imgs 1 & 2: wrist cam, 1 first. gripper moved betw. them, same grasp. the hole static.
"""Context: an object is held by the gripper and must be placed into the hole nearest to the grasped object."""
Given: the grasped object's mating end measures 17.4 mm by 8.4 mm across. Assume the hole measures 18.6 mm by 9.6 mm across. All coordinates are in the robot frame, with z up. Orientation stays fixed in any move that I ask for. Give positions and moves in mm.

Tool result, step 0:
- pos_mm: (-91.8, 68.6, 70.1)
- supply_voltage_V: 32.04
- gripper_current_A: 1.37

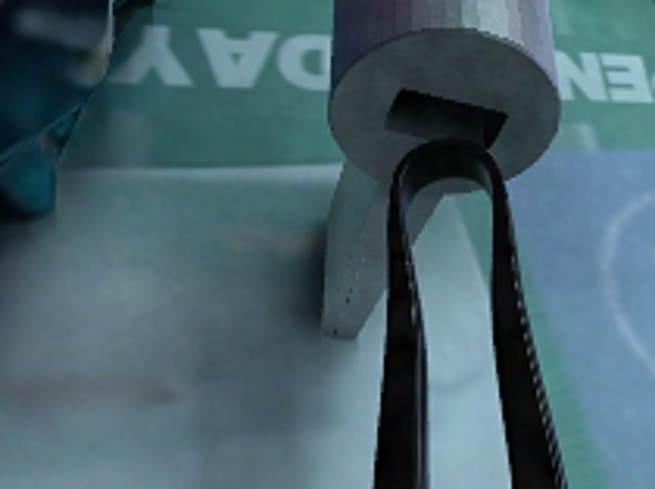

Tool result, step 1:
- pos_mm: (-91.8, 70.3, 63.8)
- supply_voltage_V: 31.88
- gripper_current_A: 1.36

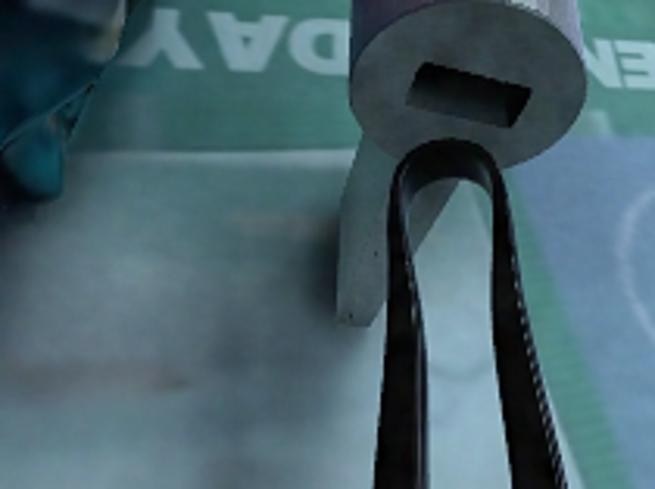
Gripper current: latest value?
1.36 A

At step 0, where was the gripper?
(-91.8, 68.6, 70.1)

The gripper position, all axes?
(-91.8, 70.3, 63.8)
